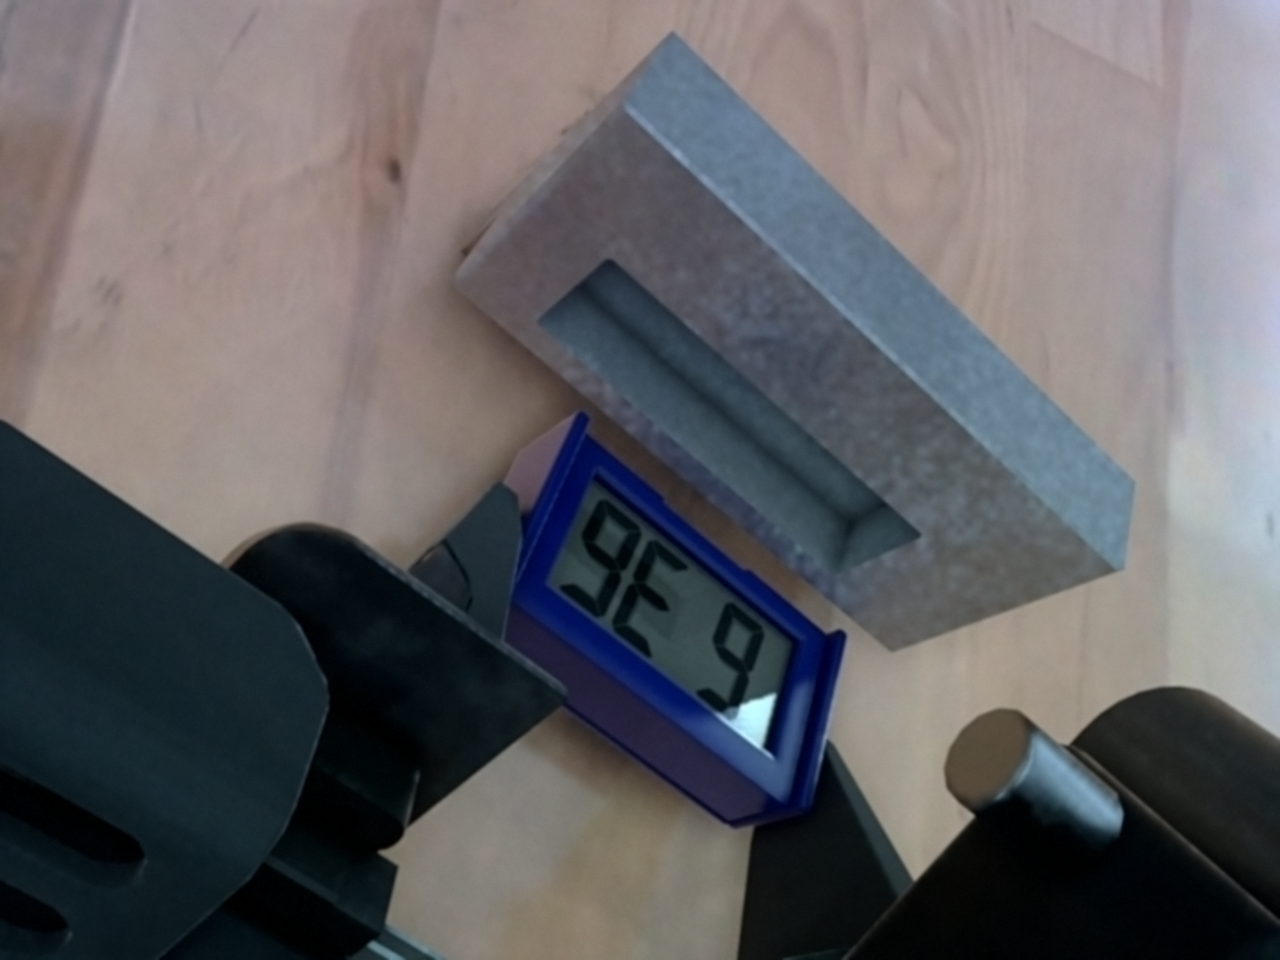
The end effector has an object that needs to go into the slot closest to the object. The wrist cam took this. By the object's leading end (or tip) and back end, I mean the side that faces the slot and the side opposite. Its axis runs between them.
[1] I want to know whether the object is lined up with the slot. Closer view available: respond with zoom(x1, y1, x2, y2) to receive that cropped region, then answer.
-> zoom(300, 140, 980, 820)
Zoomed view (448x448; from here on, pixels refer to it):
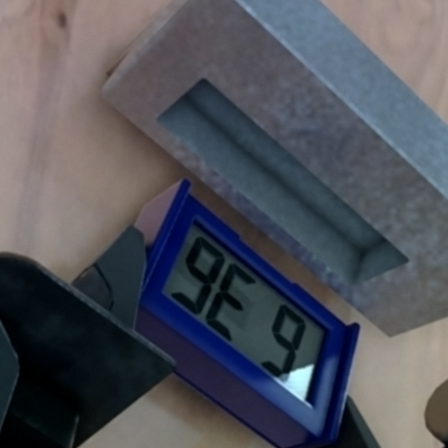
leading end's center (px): [256, 266]
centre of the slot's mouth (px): [284, 191]
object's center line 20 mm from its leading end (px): [234, 329]
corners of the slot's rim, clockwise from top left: [154, 119], [203, 76], [411, 261], [352, 287]
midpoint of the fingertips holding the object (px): [228, 330]
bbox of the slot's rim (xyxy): [154, 76, 411, 287]
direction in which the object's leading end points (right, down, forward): [0.28, -0.71, 0.65]
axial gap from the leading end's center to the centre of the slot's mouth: 3.2 mm
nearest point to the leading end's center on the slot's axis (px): [280, 200]
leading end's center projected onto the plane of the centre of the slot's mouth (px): [260, 256]
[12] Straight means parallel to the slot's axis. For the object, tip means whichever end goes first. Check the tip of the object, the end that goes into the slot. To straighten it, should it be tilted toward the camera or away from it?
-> Toward the camera
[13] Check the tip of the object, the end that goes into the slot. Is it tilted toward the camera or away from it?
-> Away from it
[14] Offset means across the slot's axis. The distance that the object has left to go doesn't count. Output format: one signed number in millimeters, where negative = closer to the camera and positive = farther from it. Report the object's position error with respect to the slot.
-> 25.8
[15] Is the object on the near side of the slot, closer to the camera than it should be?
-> No
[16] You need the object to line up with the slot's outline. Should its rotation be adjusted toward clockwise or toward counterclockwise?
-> It should be adjusted toward counterclockwise.
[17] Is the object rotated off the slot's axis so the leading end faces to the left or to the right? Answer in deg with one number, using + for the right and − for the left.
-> -3
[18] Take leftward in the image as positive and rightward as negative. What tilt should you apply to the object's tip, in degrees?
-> -3°
